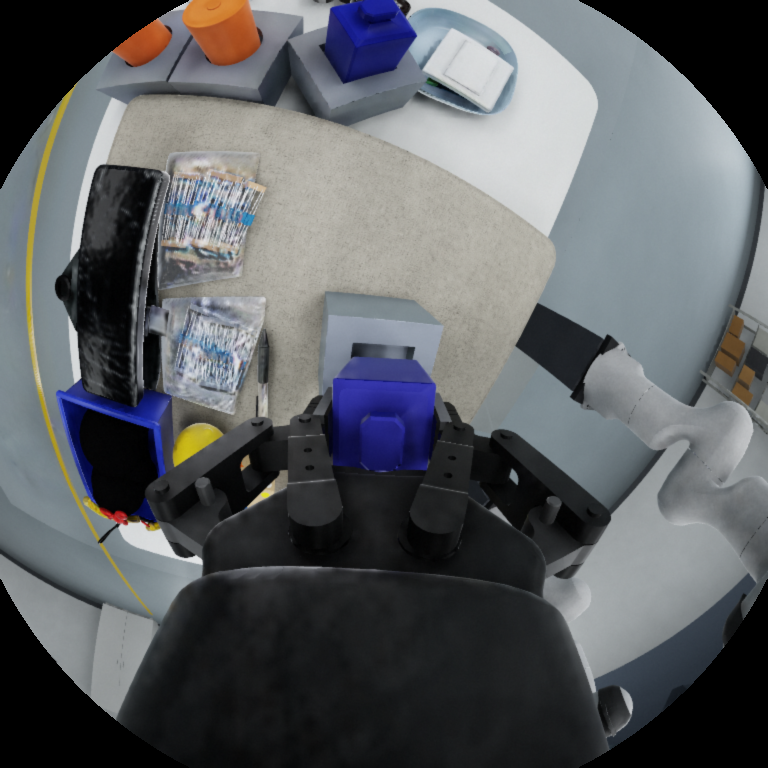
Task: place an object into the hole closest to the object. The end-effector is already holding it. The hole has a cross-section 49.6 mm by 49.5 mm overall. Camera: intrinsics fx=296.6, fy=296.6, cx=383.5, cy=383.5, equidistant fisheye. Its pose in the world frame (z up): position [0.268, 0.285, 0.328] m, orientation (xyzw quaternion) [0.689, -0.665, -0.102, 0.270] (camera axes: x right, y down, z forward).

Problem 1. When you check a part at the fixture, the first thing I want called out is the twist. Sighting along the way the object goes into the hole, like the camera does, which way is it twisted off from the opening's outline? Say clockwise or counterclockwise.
counterclockwise

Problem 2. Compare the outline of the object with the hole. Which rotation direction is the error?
Counterclockwise

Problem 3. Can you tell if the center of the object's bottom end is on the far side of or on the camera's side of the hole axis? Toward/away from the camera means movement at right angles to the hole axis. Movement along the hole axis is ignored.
camera's side

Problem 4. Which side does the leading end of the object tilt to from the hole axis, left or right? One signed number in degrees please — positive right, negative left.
+5

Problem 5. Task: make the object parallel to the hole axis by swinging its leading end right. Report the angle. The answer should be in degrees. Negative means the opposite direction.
-5

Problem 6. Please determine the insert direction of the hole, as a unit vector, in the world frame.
[0.00, 0.00, -1.00]

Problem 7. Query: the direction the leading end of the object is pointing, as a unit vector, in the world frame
[-0.31, -0.24, -0.92]

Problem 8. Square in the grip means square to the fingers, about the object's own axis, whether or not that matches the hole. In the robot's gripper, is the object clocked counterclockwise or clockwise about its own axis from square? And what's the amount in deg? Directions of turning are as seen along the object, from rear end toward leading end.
0 degrees

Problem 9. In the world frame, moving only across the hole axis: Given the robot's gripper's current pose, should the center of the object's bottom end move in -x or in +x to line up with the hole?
-x

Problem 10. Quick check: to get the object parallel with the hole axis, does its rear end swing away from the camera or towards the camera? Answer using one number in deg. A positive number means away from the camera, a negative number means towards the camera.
+23

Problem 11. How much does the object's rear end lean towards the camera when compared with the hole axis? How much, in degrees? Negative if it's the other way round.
+23
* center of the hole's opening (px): [379, 373]
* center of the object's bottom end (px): [383, 389]
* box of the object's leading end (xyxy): [350, 356, 417, 421]
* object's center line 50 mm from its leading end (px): [382, 411]
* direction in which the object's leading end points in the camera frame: [0.01, -0.21, 0.98]
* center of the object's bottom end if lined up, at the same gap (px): [388, 394]
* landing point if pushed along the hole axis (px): [374, 369]
